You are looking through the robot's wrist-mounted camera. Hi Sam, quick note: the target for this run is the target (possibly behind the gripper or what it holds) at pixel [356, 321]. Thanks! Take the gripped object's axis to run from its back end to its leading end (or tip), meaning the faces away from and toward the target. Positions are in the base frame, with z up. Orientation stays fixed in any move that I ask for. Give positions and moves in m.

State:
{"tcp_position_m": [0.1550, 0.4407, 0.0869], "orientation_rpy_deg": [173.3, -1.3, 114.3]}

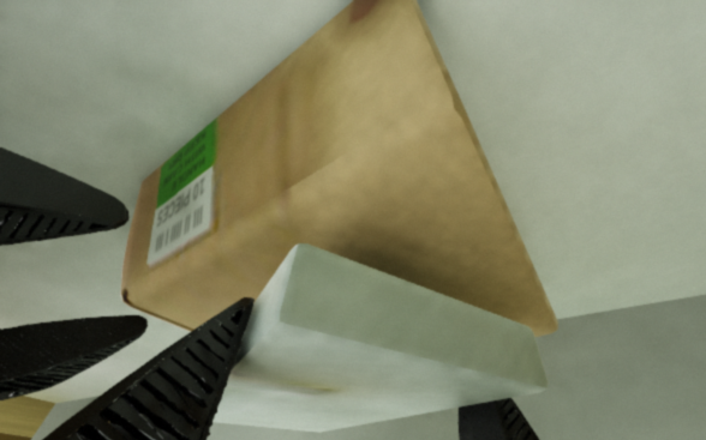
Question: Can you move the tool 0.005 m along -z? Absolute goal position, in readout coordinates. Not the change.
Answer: [0.1550, 0.4407, 0.0819]
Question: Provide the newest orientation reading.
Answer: [173.3, -1.3, 114.3]
